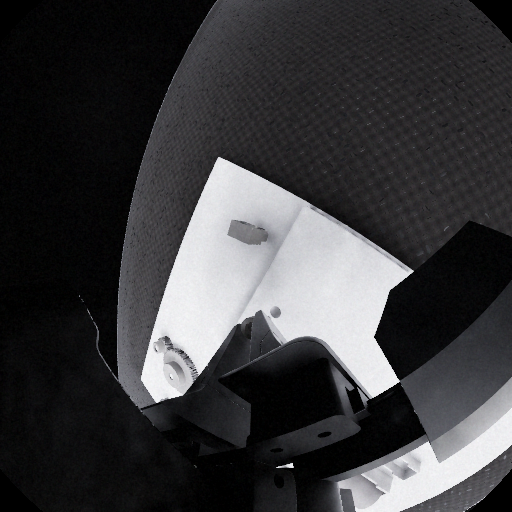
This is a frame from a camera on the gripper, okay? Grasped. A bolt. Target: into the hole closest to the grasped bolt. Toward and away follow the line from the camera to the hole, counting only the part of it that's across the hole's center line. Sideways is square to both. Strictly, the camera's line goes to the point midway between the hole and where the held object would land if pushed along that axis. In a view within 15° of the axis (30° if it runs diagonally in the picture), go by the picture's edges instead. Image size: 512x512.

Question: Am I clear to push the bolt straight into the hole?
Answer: No. Swing the bolt's tail end 16° farther from the camera, pivoting on its leading end. Shift the bolt 0.31 cm up in the image. Then slide it straight in.
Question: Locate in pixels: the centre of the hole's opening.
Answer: [275, 312]
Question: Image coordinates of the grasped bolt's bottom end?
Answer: [266, 321]
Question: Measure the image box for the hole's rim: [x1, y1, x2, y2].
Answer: [270, 306, 280, 318]
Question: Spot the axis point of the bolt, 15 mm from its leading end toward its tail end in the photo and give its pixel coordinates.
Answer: [258, 324]
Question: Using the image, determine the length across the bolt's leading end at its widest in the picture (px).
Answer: 12
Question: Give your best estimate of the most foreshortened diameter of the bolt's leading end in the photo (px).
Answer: 11
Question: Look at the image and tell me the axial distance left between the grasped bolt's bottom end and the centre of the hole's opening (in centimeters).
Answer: 1.46
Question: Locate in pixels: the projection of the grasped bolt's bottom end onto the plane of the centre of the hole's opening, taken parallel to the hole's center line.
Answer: [277, 316]
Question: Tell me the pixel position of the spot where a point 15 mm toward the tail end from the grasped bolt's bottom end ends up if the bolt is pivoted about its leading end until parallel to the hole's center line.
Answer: [253, 327]
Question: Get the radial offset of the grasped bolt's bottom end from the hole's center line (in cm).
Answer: 0.31
